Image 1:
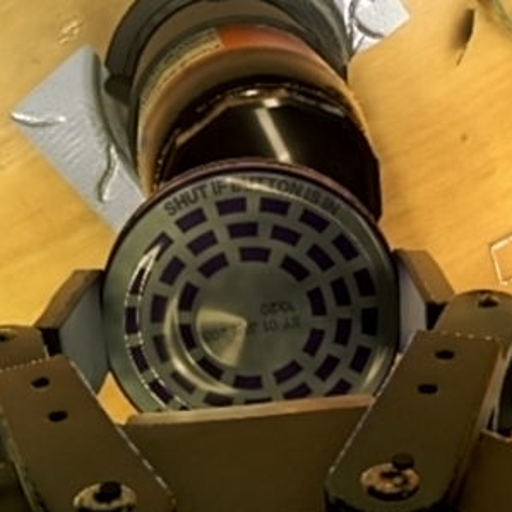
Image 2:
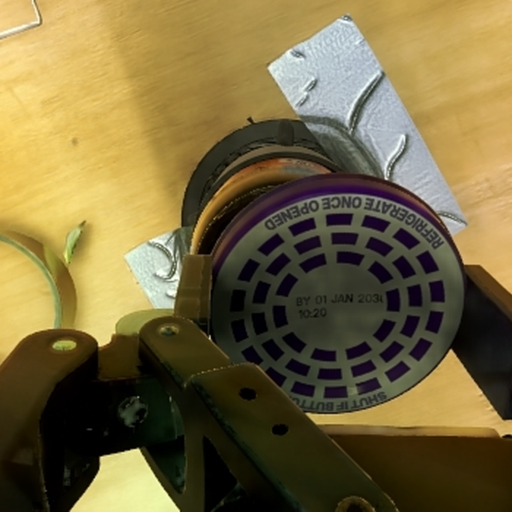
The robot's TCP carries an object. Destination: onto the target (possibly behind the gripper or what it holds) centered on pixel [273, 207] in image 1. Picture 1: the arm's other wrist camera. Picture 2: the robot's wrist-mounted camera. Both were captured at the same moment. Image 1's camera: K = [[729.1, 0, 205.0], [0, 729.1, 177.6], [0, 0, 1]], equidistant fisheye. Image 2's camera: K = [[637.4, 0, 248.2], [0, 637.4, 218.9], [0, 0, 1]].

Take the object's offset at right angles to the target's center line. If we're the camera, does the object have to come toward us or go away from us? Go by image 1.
toward us

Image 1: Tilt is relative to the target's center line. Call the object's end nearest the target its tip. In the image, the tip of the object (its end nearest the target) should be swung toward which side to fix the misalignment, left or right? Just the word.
left

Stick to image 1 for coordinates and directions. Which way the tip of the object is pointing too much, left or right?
It points too much to the right.

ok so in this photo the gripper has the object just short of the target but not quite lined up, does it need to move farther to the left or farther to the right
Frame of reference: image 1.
farther to the right

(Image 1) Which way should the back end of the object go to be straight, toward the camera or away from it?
Away from the camera, by 16.3°.

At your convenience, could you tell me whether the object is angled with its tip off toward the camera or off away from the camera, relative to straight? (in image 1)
Away
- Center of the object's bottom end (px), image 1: (250, 309)
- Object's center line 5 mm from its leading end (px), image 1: (251, 316)
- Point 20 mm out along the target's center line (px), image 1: (286, 242)
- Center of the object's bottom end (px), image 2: (331, 292)
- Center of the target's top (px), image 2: (286, 284)
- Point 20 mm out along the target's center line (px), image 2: (287, 300)
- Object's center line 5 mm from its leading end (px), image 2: (334, 302)
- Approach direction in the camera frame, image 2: [0.04, -0.14, 0.99]
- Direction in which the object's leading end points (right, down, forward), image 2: [-0.03, -0.40, 0.92]
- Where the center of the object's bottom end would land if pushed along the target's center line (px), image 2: (321, 263)
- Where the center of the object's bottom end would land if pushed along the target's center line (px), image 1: (234, 236)
